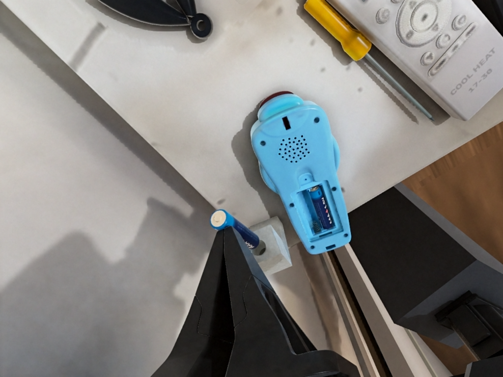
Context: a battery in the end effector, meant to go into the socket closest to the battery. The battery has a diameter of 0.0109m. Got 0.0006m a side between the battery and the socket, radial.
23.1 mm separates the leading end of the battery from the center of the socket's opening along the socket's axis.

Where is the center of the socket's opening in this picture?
(258, 247)

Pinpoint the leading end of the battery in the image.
(252, 241)

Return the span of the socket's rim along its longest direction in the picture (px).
16

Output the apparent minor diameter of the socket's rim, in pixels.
15

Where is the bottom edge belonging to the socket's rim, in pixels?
(258, 255)

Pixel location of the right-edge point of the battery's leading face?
(259, 240)

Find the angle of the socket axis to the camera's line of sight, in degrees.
23

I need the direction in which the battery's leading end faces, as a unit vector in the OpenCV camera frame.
[0.38, 0.43, 0.81]

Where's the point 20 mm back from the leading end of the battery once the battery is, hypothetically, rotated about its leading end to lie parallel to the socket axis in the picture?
(241, 232)

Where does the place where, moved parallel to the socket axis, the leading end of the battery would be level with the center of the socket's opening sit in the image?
(261, 250)

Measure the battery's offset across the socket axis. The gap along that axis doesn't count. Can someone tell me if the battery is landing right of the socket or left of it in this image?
It's landing right of it.

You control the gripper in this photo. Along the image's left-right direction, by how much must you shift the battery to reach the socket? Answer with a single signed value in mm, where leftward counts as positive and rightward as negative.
+2.8 mm

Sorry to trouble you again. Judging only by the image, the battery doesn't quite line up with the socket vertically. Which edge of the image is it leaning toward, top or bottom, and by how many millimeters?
Bottom, 2.4 mm

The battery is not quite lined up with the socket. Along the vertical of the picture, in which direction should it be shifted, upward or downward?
Upward
